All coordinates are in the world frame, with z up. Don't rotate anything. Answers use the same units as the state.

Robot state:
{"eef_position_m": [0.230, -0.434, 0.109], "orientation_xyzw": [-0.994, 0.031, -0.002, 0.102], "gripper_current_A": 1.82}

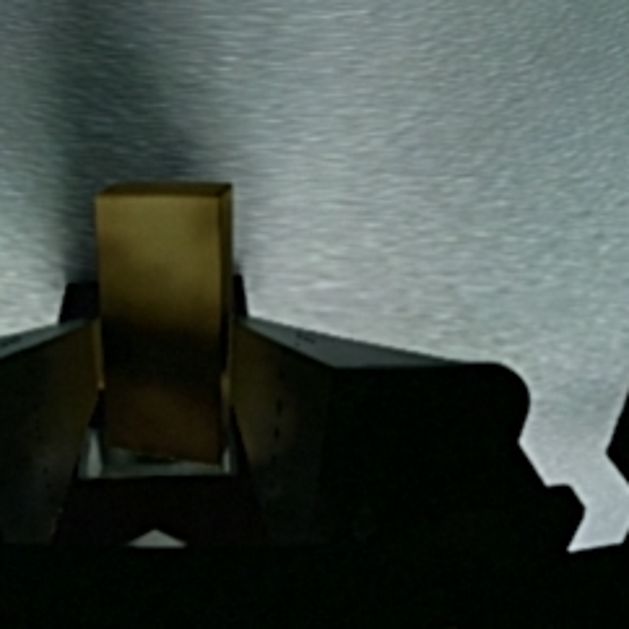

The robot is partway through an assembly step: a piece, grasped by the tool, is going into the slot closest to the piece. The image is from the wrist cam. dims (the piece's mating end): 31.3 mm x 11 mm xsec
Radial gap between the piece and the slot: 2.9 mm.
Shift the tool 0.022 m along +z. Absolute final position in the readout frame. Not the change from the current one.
[0.230, -0.434, 0.131]
